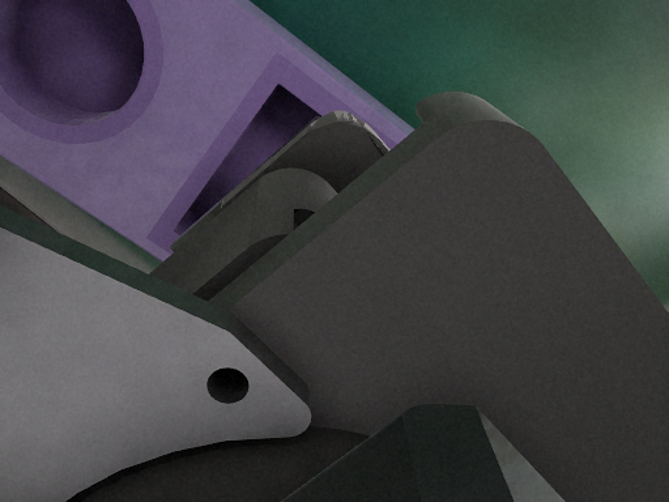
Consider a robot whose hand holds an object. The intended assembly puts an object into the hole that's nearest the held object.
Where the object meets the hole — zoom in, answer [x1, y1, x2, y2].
[50, 10, 450, 410]
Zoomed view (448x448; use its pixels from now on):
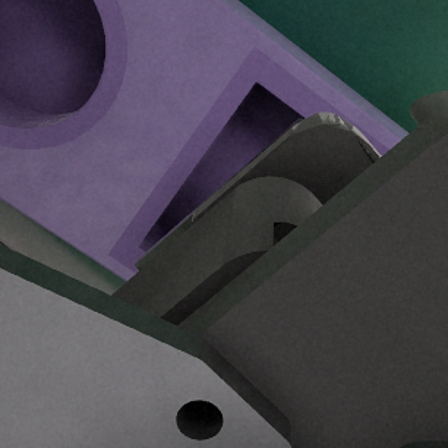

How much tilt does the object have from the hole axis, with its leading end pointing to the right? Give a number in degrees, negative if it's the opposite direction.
-1

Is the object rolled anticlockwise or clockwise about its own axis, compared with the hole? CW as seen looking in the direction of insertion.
Clockwise

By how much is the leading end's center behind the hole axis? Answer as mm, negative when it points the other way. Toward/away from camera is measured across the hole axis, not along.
+2.8

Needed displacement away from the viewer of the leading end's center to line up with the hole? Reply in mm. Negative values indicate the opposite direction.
-2.8

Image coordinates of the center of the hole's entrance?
[263, 215]

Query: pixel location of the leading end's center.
[274, 252]

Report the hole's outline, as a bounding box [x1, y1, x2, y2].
[137, 81, 390, 334]

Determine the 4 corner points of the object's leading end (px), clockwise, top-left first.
[136, 260], [300, 116], [412, 244], [252, 372]

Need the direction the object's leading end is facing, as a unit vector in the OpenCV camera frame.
[-0.04, -0.37, 0.93]

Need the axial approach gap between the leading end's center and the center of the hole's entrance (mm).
21.0 mm

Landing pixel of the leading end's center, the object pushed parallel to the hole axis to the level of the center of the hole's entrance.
[277, 227]
